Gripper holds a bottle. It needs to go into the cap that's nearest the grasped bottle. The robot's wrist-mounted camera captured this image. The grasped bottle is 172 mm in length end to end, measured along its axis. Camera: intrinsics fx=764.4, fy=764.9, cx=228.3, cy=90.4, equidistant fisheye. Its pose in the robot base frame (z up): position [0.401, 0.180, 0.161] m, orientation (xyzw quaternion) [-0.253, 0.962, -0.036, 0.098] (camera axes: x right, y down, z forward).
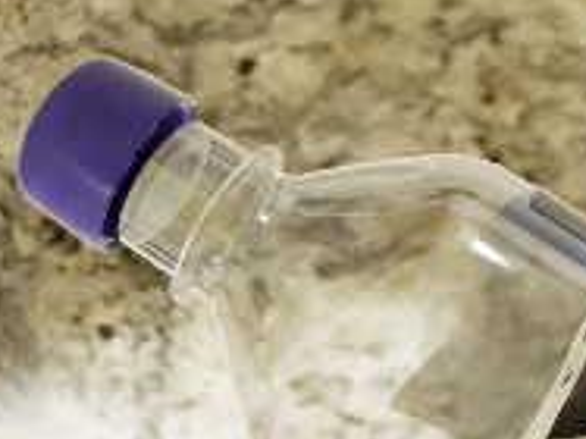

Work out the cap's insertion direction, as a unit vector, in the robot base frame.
[1.00, 0.00, 0.01]

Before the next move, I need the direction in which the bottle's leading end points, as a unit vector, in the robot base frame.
[0.99, -0.02, -0.11]

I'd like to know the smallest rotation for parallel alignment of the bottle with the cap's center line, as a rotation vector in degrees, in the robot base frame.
[0, -7, 1]

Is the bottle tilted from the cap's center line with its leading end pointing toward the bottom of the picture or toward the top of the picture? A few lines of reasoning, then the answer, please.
Leading end at (163, 183)
50 mm back along its center line: (407, 337)
If it were straight, that would be at (409, 326)
The difference has a component of 10.6 px toward the bottom of the picture
At about 5.93 px/mm, that's 10.6 / 5.93 = 1.8 mm
Its tail end leans asin(1.8 / 50) = 2° that way, so its leading end points toward the top of the picture
Final answer: Up

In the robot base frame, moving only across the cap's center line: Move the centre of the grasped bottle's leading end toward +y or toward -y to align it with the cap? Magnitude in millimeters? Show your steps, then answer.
Move toward the bottom of the picture ≈ 0.3 mm, along [0.00, 0.99, 0.13]
Move away from the viewer ≈ -2.0 mm, along [0.01, 0.13, -0.99]
y: 0.3 × 0.99 + -2.0 × 0.13 = 0.0 mm
Final answer: 0.0 mm

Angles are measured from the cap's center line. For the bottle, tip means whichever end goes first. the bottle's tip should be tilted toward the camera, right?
yes

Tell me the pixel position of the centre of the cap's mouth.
(149, 176)

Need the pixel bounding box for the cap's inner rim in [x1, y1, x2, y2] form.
[101, 104, 193, 246]

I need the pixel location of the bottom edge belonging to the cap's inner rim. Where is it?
(106, 247)

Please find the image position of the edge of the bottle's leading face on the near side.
(141, 169)

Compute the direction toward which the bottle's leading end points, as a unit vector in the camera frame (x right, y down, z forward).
[-0.82, -0.48, 0.32]

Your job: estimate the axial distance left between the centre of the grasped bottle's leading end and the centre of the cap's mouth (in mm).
2.4 mm

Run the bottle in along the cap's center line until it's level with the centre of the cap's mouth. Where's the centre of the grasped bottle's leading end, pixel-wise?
(152, 176)

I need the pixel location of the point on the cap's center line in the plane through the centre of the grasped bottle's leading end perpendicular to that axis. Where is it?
(160, 183)
